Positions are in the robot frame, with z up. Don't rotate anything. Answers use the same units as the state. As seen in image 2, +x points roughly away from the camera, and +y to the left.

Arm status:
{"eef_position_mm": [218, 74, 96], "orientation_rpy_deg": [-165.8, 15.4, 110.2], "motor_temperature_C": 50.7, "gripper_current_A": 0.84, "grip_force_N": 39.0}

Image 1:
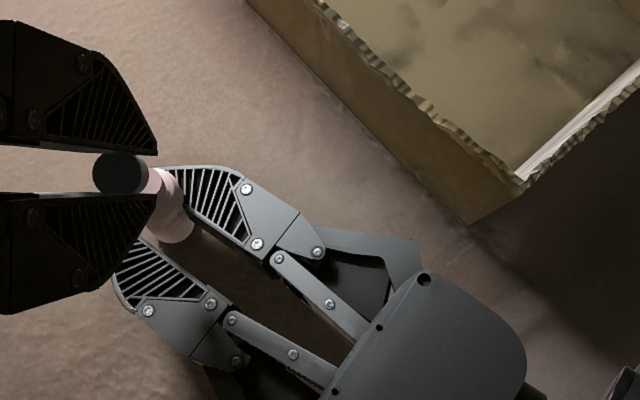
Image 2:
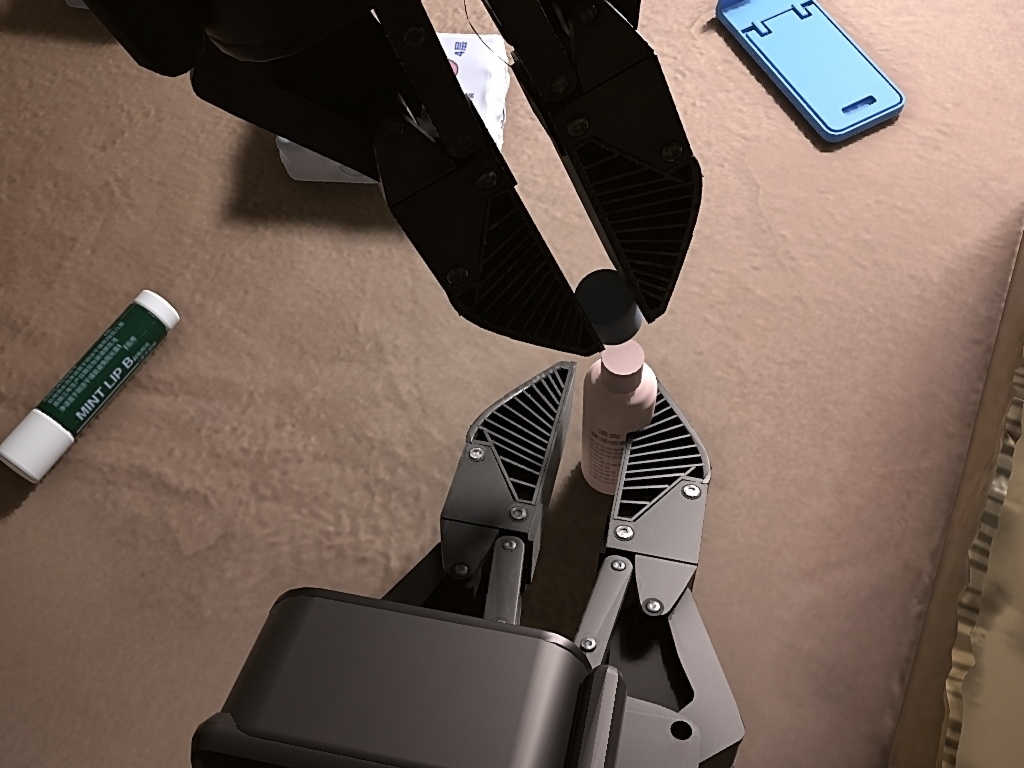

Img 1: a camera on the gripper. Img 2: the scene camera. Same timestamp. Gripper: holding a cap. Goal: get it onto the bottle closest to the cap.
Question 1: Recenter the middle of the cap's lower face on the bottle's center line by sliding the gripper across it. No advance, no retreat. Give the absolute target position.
[215, 72, 96]

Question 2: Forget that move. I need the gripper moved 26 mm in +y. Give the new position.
[218, 100, 96]
